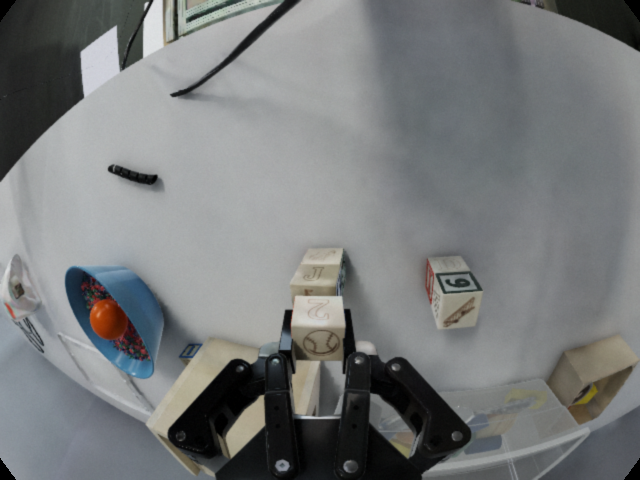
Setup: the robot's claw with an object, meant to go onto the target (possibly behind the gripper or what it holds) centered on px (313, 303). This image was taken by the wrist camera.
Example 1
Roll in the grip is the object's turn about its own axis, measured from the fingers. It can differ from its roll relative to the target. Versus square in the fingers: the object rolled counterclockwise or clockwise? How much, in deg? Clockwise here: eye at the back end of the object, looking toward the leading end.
Clockwise, 2°

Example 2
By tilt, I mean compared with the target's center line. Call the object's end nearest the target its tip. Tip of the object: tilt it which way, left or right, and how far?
10° to the right

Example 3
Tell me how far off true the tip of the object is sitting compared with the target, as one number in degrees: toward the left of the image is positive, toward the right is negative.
10°

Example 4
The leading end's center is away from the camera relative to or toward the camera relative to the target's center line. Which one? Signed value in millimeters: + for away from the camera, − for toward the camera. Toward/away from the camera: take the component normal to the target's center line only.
+3.3

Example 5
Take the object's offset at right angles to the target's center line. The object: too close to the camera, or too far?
Too far

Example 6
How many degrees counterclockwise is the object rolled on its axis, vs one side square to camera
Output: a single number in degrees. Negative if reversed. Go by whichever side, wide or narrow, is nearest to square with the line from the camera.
0
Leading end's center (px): (318, 313)
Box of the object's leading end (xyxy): [295, 294, 342, 330]
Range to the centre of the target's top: 18.1 cm
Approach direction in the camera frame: [0.17, -0.37, 0.91]
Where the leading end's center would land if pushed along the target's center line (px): (319, 309)
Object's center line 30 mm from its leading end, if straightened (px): (309, 344)
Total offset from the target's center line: 6.0 mm
